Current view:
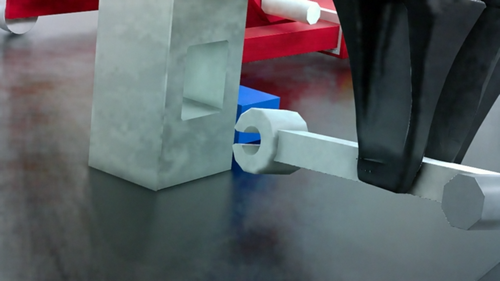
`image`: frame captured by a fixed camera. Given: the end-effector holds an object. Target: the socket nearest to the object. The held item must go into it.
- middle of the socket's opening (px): [205, 79]
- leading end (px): [251, 137]
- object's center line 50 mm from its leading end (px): [336, 156]

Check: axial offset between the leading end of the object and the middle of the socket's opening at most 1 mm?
no
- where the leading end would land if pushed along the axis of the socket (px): [208, 123]

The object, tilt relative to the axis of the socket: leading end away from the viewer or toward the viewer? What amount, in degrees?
away, 14°

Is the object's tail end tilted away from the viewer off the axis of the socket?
no

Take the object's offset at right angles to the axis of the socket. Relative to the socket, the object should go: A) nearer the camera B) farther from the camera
A

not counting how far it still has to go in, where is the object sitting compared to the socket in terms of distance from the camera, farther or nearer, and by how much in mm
farther, 11 mm

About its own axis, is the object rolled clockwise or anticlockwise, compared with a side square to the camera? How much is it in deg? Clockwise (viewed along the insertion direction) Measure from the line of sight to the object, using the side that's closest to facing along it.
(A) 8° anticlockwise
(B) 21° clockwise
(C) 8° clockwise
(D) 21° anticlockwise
A

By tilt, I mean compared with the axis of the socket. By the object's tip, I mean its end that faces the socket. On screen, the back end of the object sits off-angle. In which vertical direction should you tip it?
Down

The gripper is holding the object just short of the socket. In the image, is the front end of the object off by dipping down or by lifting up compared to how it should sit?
down

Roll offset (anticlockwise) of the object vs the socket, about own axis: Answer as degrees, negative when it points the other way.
-9
